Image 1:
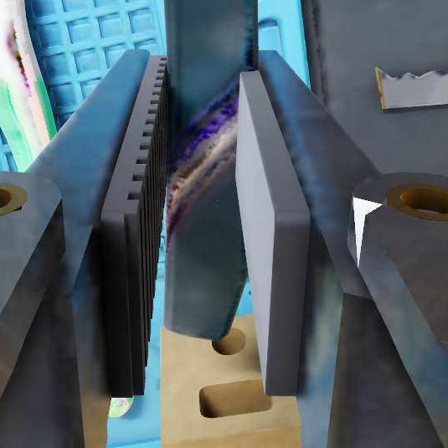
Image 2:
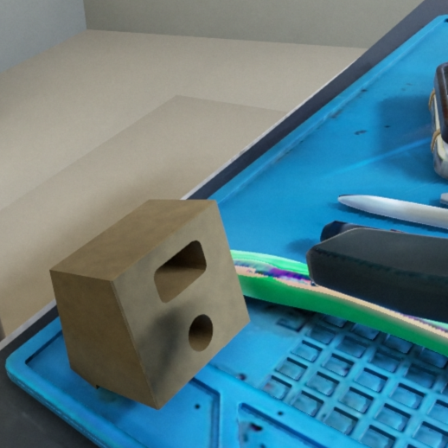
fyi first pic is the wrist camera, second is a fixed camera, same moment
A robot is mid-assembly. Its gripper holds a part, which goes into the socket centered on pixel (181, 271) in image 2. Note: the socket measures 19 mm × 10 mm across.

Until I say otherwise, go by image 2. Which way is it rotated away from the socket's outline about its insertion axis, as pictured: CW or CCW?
CW
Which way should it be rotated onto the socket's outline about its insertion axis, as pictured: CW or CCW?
CCW
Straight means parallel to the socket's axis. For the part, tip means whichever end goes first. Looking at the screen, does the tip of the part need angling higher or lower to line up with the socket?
Lower
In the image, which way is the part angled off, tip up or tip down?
Tip up
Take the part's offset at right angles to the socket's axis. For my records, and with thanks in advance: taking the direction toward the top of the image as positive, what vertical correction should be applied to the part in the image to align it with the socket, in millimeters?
-6.7 mm
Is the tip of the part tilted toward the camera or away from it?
away
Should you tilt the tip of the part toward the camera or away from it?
toward
